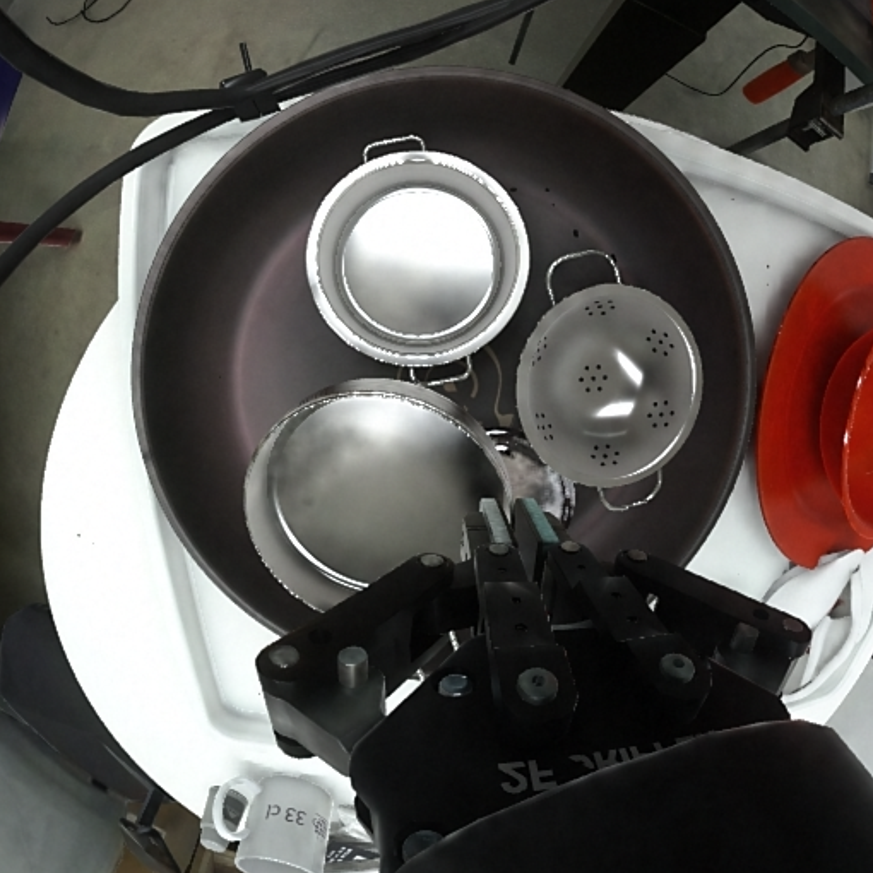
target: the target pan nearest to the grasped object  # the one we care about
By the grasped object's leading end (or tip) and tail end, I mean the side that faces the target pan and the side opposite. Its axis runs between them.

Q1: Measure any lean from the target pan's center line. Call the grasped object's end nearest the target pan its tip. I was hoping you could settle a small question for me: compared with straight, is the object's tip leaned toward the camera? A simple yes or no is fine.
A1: Yes

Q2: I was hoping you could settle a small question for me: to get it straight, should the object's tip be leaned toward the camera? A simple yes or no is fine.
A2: No

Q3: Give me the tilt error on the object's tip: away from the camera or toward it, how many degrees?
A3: Toward the camera, 5°

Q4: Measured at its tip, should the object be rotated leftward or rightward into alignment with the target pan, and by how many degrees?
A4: Leftward, 4°

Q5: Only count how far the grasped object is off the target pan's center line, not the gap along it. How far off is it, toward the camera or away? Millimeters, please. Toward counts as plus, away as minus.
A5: -28.7 mm

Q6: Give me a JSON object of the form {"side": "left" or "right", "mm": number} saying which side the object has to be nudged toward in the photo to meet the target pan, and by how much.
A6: {"side": "right", "mm": 29.4}
